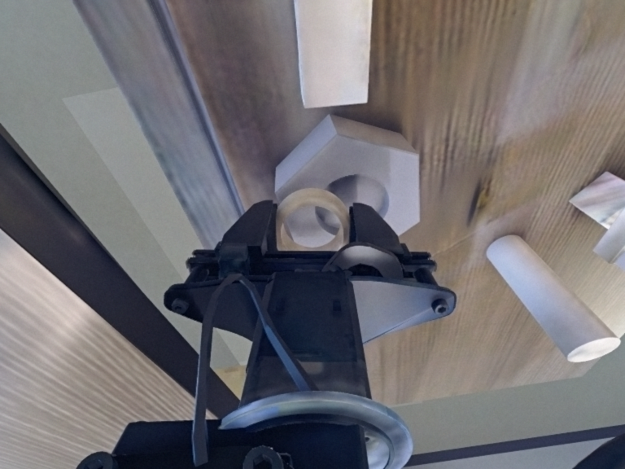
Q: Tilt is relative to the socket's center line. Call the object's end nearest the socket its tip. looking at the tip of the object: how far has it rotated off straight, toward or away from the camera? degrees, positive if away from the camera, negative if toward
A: +12.1°
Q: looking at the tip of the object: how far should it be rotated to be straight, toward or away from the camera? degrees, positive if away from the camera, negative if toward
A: -12.1°
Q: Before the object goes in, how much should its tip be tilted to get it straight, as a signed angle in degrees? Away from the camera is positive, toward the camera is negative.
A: -12.1°
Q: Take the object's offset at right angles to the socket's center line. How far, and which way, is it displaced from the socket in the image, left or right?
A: 24.2 mm left
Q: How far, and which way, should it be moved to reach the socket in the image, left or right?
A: 24.2 mm right
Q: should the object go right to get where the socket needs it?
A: yes
